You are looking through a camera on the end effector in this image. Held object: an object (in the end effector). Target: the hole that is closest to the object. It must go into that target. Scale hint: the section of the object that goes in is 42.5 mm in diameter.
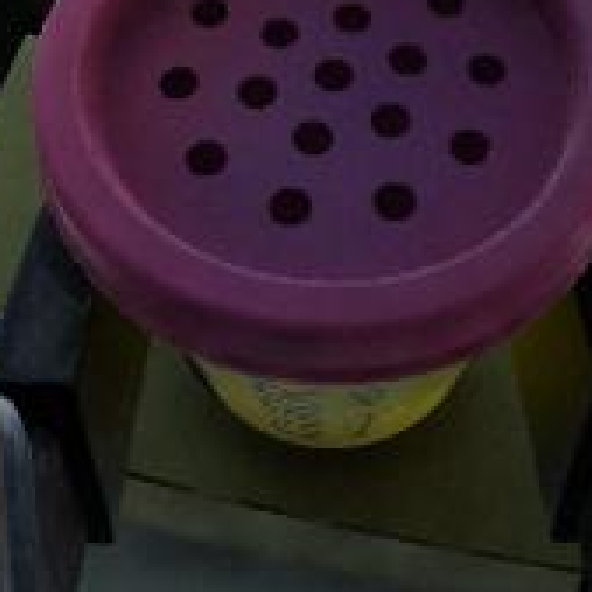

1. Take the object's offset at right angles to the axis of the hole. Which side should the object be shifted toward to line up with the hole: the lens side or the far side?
the far side
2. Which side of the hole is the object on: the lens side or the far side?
the lens side
